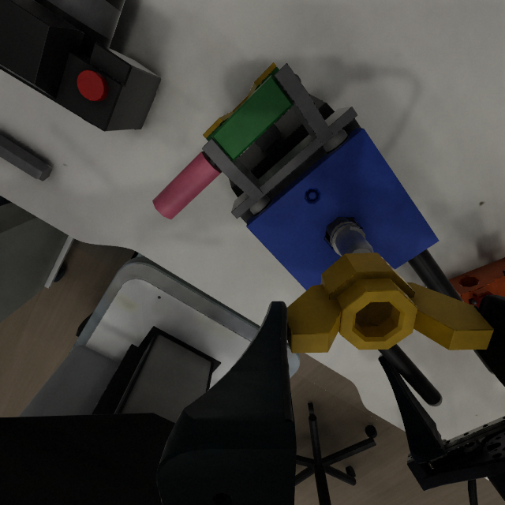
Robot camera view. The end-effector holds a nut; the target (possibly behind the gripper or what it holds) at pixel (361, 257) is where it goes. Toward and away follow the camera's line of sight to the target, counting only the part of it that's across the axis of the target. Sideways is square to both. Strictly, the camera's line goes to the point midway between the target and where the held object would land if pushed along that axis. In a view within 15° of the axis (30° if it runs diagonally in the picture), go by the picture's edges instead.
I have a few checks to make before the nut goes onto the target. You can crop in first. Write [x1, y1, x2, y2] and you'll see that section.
[290, 240, 450, 400]
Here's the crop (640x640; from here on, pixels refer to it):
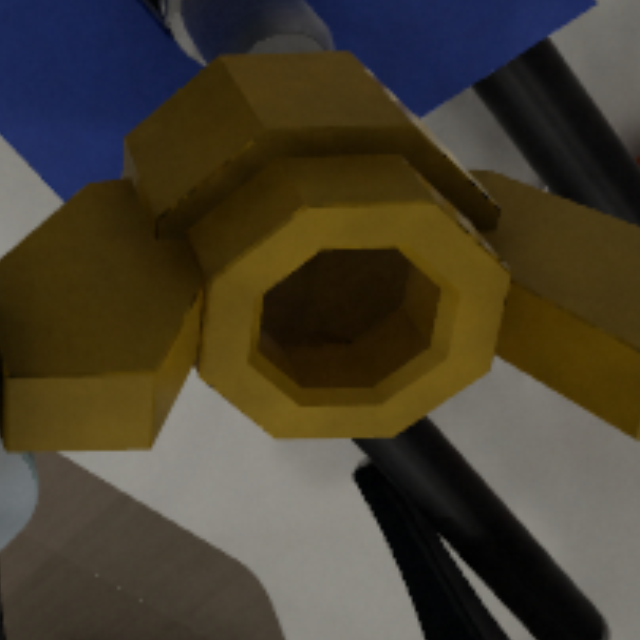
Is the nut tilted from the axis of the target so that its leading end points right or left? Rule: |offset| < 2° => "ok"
ok
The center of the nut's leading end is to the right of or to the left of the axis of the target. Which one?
Left
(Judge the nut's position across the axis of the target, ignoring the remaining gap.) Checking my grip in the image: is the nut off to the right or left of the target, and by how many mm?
Left, 9.0 mm
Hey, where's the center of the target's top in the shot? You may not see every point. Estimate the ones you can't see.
(283, 72)
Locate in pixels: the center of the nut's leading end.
(267, 182)
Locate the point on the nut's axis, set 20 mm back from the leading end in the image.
(326, 284)
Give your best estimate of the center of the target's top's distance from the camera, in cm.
16.4 cm
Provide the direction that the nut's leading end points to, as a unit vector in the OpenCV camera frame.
[0.03, -0.41, 0.91]
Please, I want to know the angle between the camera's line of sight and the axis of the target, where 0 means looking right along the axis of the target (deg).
31.8
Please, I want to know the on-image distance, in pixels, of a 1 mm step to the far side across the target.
6.5
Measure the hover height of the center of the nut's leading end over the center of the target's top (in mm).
22.6
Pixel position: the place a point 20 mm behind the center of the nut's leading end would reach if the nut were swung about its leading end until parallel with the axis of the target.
(328, 285)
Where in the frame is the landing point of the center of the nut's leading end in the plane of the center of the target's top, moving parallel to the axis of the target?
(215, 95)
